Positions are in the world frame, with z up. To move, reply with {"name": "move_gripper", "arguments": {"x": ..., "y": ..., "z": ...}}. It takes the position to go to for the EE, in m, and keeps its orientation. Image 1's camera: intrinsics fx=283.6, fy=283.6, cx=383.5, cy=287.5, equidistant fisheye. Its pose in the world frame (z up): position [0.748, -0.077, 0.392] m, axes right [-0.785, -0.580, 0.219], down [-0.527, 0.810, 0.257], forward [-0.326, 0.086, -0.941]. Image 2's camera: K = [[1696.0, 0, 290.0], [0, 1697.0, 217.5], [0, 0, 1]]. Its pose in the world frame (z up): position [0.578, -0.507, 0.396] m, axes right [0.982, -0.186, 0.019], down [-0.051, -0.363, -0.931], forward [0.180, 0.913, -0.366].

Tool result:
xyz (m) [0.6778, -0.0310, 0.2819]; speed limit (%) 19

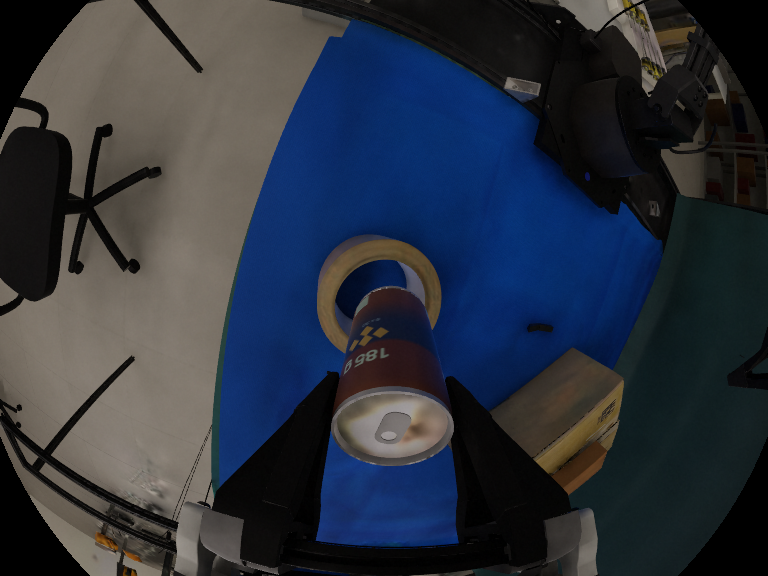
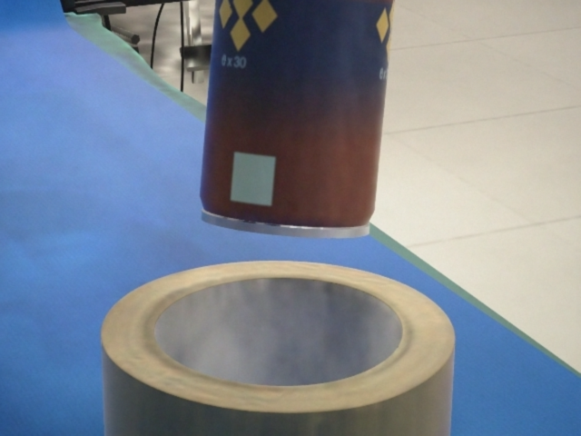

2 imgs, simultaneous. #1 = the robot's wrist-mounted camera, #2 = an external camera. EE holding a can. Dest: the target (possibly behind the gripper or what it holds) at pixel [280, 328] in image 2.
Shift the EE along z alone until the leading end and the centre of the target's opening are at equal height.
{"name": "move_gripper", "arguments": {"x": 0.6778, "y": -0.0310, "z": 0.2480}}
